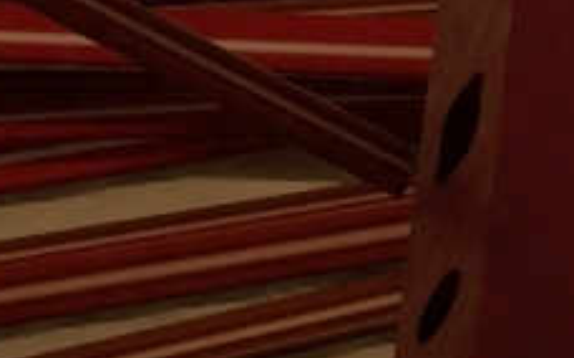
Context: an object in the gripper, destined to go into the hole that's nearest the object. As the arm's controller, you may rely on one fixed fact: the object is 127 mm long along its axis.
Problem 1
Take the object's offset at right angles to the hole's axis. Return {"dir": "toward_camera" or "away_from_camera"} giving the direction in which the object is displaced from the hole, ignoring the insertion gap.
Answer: {"dir": "away_from_camera"}
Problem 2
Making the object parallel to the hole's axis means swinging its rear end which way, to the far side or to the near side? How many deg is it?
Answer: 0.5° to the far side
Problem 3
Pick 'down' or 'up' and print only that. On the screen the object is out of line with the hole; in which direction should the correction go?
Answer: up
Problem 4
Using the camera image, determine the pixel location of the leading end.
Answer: (405, 172)
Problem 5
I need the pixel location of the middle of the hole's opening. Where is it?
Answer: (459, 127)
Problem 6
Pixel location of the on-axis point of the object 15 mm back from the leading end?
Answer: (239, 86)
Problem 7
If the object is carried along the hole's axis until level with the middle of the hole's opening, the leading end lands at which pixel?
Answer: (426, 183)
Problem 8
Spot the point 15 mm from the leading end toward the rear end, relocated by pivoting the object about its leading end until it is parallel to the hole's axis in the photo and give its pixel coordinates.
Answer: (238, 86)
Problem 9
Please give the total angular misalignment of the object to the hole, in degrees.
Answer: 0.5
